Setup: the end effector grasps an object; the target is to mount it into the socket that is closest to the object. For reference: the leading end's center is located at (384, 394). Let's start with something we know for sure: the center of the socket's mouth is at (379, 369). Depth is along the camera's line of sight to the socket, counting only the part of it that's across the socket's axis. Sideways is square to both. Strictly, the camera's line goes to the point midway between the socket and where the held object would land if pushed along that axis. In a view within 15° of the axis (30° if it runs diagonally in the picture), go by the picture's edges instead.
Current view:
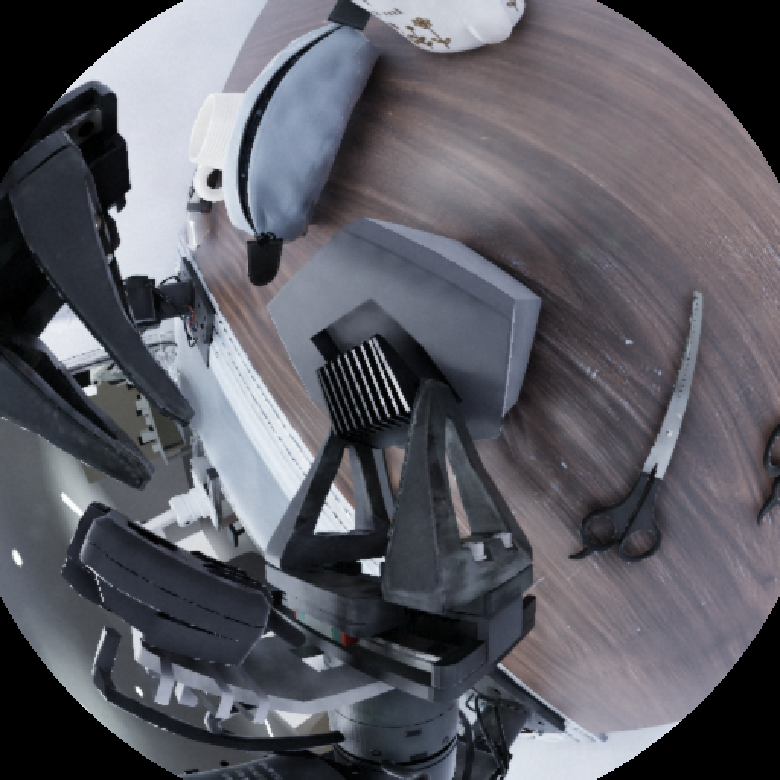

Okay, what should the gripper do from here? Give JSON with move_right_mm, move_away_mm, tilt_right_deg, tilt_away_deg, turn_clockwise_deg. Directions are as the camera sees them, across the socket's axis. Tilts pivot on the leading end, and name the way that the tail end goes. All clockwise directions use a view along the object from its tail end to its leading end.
{"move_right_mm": -7.7, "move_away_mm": -7.1, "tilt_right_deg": 0, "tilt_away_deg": 6, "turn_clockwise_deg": 1}
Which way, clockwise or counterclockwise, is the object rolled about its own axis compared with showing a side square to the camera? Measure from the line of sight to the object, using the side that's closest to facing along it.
Clockwise
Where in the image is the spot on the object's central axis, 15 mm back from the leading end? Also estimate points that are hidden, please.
(370, 418)
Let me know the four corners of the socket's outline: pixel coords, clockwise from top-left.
(304, 341), (380, 292), (463, 402), (378, 421)
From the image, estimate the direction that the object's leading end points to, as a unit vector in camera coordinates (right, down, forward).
[0.36, -0.64, 0.68]
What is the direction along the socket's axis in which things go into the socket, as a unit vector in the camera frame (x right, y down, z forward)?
[0.40, -0.69, 0.61]
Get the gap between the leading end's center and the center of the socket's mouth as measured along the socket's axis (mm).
5.0 mm
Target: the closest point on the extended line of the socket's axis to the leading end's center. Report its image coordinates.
(374, 377)
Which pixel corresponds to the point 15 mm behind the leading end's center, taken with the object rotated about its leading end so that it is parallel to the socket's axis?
(369, 419)
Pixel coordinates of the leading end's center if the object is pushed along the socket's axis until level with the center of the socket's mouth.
(388, 387)
